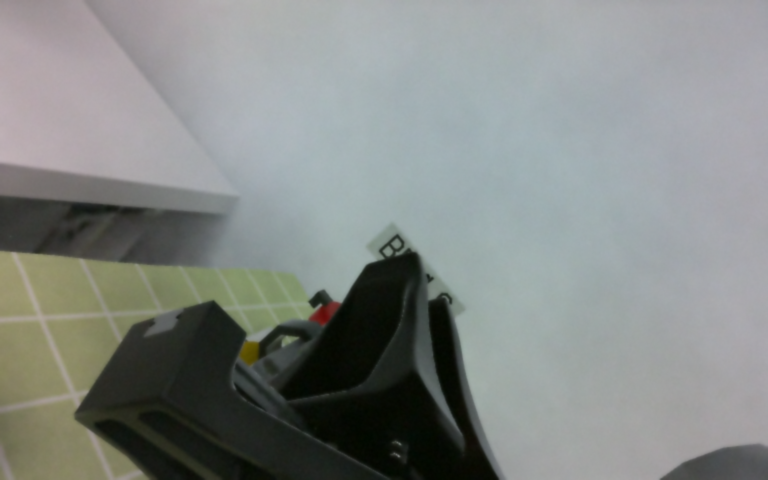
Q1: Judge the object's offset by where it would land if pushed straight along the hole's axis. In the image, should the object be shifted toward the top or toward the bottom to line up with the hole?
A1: Toward the top
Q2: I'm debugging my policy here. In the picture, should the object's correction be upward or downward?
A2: Upward
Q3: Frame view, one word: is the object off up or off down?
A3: down
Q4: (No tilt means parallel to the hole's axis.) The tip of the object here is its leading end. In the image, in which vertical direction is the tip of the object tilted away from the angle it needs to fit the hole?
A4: Up
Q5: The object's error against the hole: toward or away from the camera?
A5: Away
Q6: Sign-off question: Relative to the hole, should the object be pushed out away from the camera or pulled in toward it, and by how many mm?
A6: In toward the camera, 2.3 mm
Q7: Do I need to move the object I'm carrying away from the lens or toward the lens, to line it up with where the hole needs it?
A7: I need to move it toward the lens.
